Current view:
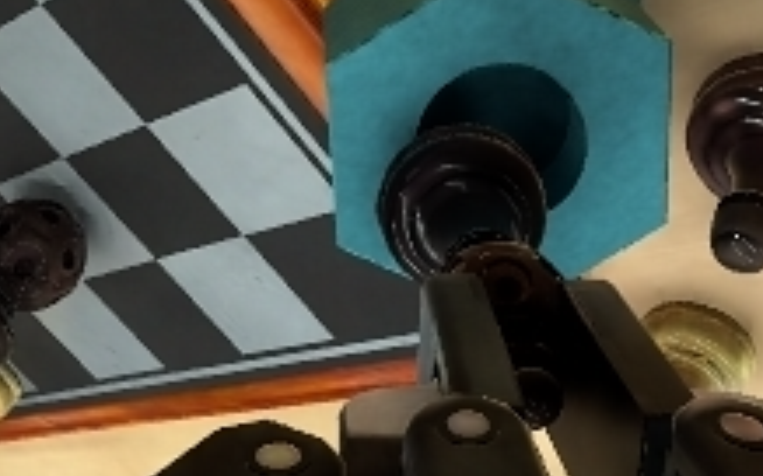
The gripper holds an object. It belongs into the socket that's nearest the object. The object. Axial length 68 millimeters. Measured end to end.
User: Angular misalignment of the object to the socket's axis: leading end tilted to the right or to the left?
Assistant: Left

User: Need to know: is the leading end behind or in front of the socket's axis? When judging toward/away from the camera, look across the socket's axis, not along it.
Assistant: Behind

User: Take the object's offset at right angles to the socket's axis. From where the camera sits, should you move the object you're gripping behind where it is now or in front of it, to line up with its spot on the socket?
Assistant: In front

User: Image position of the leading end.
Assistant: (458, 202)

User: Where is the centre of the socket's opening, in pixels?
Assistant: (499, 148)

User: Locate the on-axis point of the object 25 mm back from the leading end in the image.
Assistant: (479, 264)

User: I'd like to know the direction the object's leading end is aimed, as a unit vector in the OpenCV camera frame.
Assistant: [-0.01, -0.36, 0.93]

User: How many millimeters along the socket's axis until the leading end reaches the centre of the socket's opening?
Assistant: 2.7 mm

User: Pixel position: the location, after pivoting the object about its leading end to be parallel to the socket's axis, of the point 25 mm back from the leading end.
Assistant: (475, 267)

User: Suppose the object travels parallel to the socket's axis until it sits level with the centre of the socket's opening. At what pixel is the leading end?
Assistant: (456, 195)
